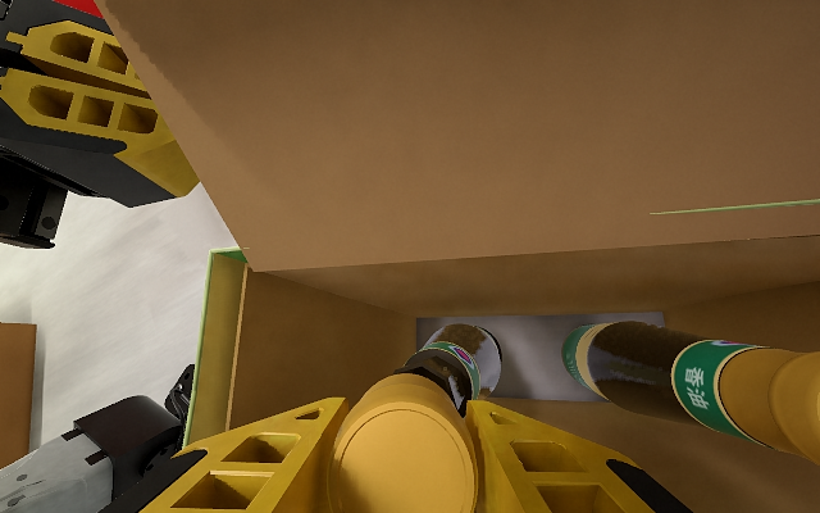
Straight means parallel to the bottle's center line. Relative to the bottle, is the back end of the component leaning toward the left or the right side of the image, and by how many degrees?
Toward the right side, 14 degrees
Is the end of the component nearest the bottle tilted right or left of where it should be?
left
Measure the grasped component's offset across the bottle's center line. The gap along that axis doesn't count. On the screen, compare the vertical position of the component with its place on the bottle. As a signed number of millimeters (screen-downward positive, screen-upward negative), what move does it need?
-4.9 mm
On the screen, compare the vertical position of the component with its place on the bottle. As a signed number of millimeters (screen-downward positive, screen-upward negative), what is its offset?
+4.9 mm
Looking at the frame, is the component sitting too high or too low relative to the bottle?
Too low
